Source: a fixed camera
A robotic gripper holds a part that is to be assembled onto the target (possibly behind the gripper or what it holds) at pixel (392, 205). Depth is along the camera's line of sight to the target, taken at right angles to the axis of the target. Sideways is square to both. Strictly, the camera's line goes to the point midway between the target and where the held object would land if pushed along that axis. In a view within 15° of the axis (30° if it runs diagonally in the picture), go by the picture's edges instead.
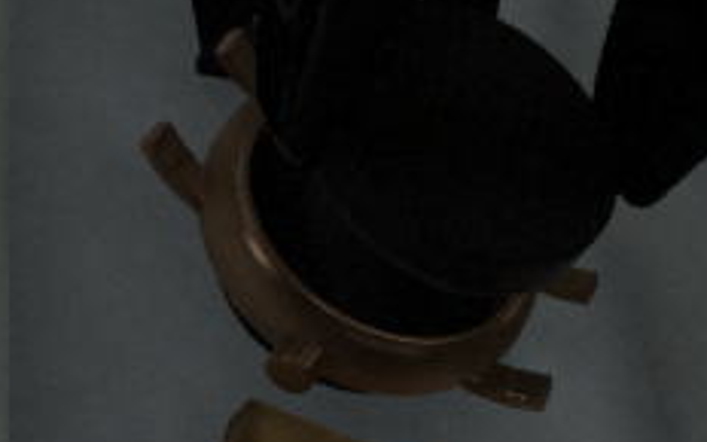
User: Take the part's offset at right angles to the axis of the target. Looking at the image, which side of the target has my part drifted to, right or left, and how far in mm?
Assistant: Right, 2 mm
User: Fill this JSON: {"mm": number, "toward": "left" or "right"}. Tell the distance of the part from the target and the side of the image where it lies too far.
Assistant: {"mm": 2, "toward": "right"}
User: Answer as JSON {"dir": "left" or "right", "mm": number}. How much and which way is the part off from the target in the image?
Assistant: {"dir": "right", "mm": 2}
